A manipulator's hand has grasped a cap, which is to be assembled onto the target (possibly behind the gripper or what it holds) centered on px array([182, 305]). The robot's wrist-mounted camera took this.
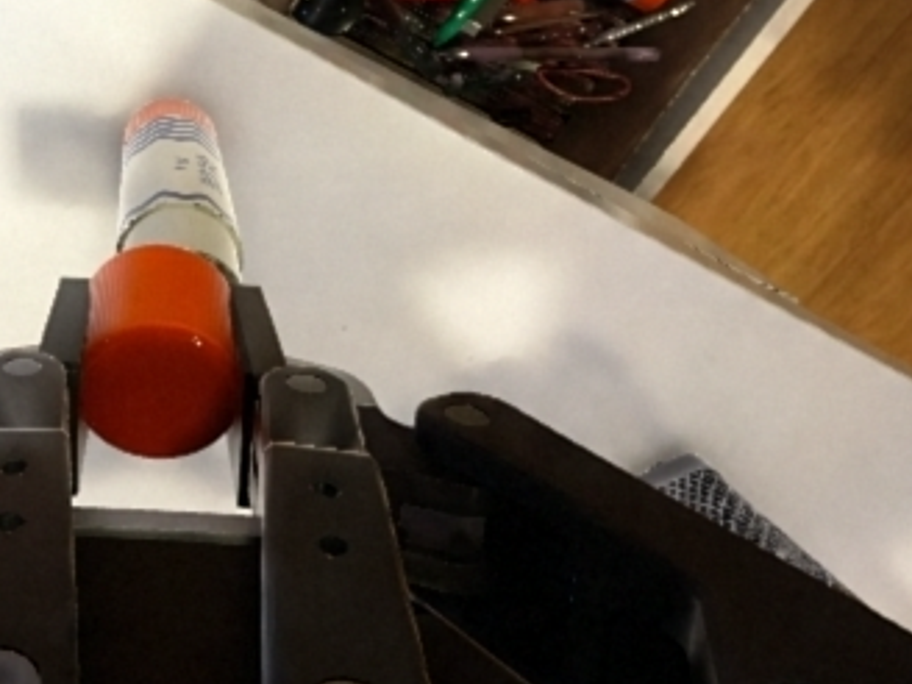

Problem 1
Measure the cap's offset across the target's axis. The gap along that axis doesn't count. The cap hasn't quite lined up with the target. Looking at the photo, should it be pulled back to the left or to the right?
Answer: It should be pulled back to the right.
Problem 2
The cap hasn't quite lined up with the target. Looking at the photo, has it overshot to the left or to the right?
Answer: It has overshot to the left.
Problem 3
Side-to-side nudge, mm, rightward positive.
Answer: 4 mm
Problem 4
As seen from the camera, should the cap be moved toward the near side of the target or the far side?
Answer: far
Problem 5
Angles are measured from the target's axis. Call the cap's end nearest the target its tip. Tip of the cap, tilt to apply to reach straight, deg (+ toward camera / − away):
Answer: -5°
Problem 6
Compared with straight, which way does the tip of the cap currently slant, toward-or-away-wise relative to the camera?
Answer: Toward the camera
